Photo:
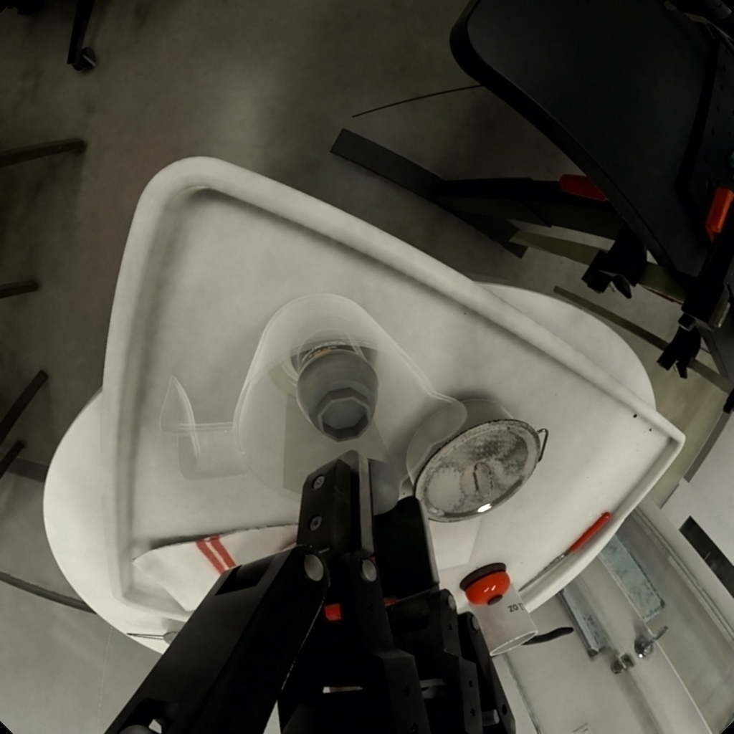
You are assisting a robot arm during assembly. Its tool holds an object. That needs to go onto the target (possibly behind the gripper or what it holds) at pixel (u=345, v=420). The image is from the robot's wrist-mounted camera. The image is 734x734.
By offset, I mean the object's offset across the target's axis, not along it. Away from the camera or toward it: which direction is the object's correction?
Toward the camera.
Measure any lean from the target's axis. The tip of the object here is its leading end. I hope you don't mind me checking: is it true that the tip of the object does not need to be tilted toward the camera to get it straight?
Yes
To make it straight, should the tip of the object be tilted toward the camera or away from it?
The tip should be tilted 11° away from the camera.
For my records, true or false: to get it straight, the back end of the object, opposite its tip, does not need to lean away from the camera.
True
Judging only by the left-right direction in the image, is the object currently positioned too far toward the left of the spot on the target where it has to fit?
No
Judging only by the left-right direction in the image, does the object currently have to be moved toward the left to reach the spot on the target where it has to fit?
Yes
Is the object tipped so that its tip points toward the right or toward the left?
Its tip points toward the right.
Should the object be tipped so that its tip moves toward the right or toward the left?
Its tip should move toward the left.
